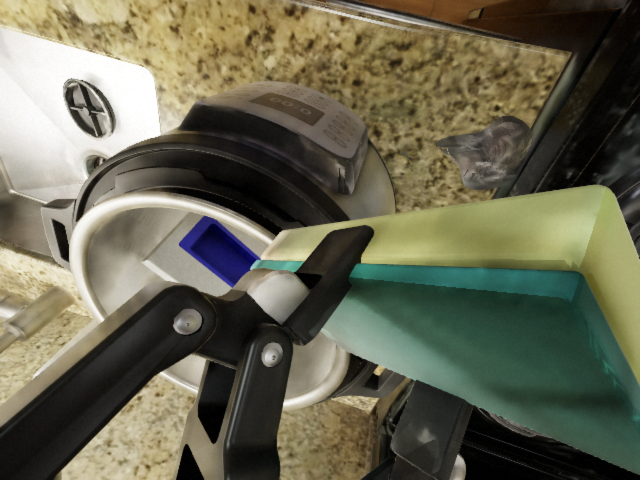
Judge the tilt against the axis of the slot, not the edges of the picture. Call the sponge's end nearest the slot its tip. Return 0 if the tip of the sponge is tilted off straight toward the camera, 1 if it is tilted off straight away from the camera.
1

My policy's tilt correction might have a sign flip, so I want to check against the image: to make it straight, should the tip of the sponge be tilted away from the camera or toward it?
The tip should be tilted toward the camera.

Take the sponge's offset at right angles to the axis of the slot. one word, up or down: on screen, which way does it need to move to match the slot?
up

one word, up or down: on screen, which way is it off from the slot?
down

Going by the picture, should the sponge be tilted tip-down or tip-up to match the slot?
tip-down
